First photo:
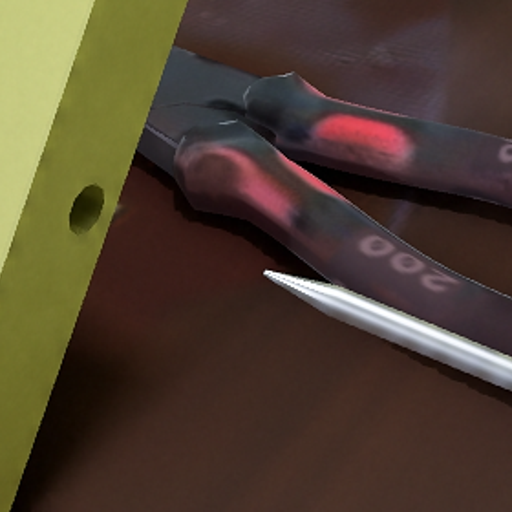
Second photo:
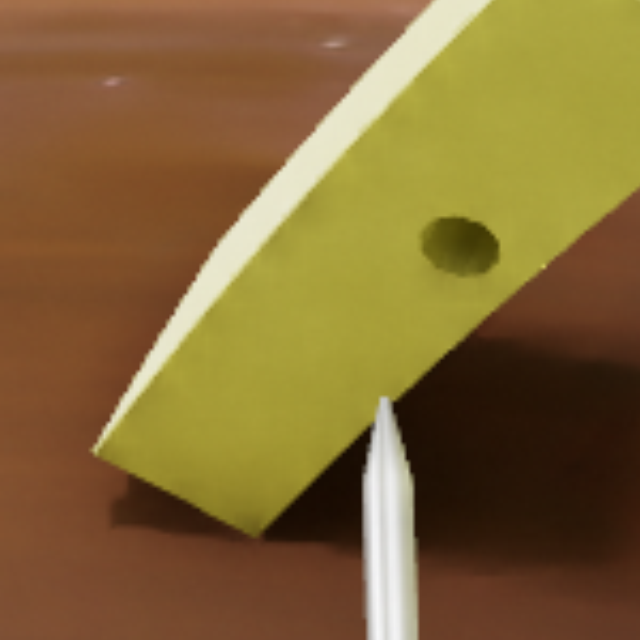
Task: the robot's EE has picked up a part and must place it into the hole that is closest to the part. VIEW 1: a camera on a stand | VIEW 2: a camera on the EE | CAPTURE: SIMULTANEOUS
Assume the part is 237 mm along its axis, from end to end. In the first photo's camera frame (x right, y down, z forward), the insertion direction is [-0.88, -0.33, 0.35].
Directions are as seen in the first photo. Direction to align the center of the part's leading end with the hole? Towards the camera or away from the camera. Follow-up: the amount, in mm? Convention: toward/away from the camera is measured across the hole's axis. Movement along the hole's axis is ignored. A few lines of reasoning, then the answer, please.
The first photo: leading end at (264, 272), hole at (86, 209)
The second photo: leading end at (384, 398), hole at (459, 246)
Let g be the gap along the axis, d the offset away from the first photo's camera, and s the offset downward in the first photo
s ≈ -1.6 mm
In the first photo it looks 26.4 mm out along the axis: 0.85 g + 0.52 d = 26.4
In the second photo it looks 0.0 mm across the axis (right is positive): 0.91 d - 0.41 s = 0.0
Solving: g = 31.5 mm, d = -0.7 mm
Answer: 0.7 mm away
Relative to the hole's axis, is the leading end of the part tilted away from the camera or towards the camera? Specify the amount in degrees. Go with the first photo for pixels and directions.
21° towards
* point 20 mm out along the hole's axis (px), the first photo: (195, 255)
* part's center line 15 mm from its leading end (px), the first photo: (360, 312)
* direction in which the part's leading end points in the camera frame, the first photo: [-0.92, -0.38, -0.01]
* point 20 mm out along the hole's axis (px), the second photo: (410, 345)
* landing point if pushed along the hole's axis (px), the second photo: (465, 235)
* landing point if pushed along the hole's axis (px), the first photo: (88, 198)
